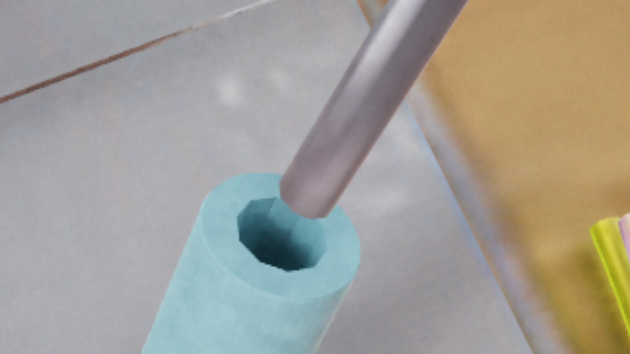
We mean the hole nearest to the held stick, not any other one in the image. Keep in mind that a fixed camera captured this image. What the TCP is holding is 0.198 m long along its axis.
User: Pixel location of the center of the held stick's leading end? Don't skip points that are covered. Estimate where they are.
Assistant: (306, 195)
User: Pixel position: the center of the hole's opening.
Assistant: (282, 233)
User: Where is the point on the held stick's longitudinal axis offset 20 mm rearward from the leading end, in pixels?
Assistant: (377, 81)
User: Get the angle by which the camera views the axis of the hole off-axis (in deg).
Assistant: 46°
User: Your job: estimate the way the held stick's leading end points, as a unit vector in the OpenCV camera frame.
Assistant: [-0.42, 0.62, 0.67]
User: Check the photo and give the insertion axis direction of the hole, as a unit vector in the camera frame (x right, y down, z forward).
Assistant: [-0.35, 0.68, 0.65]
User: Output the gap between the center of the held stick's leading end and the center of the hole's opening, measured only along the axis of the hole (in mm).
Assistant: 11 mm
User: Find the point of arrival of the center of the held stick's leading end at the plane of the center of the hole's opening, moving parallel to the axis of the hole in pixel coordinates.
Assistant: (277, 257)
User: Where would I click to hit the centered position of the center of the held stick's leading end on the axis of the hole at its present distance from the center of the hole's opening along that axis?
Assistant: (311, 171)
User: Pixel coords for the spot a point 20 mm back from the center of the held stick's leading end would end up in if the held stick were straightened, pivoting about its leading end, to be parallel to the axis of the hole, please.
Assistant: (365, 70)
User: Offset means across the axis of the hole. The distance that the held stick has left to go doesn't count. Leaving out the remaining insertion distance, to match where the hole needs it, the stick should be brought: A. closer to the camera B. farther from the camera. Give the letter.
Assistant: B
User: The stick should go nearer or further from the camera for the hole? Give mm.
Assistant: Further, 4 mm.
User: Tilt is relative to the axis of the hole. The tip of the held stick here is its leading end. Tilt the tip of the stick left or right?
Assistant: Right
